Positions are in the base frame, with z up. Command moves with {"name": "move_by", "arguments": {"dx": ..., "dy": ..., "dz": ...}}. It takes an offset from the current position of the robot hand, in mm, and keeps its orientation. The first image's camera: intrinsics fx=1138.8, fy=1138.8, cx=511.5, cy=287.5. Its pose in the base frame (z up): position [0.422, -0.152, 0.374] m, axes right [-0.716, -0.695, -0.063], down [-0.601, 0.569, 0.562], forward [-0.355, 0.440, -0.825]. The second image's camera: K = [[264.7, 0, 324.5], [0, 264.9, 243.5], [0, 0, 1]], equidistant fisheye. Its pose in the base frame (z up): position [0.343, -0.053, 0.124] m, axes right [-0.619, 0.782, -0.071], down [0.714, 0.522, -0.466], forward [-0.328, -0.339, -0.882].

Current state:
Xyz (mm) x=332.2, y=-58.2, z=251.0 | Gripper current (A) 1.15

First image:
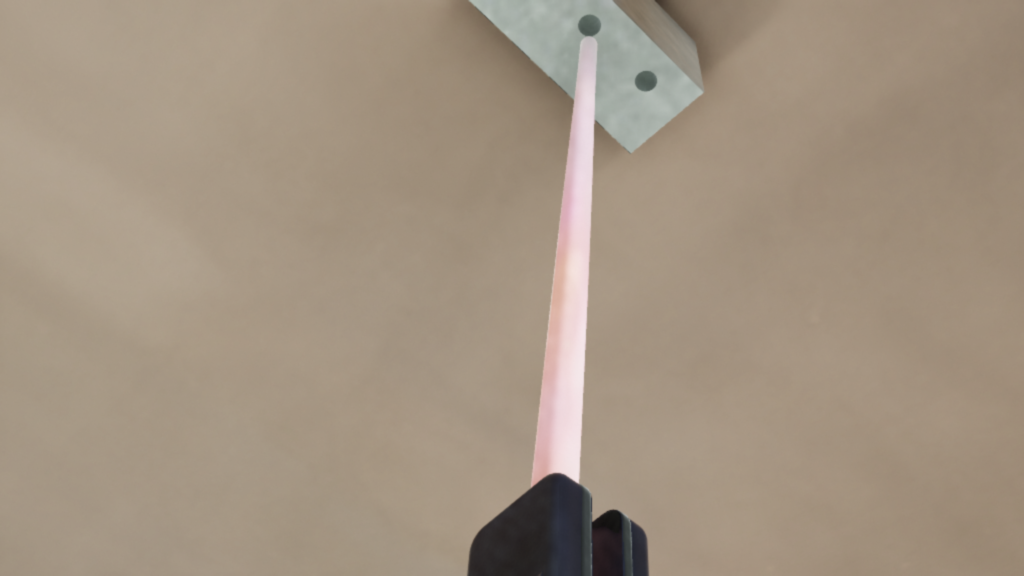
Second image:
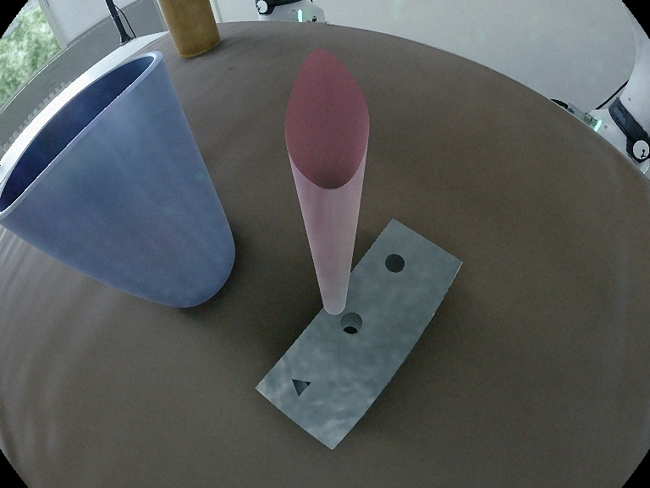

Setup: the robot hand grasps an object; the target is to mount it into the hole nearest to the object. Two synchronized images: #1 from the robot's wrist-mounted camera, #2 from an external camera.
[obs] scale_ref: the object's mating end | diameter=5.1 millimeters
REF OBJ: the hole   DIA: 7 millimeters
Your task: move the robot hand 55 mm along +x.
{"name": "move_by", "arguments": {"dx": 55.0, "dy": 0.0, "dz": 0.0}}

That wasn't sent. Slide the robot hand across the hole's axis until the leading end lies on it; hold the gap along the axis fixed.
{"name": "move_by", "arguments": {"dx": -3.2, "dy": 3.1, "dz": 0.0}}
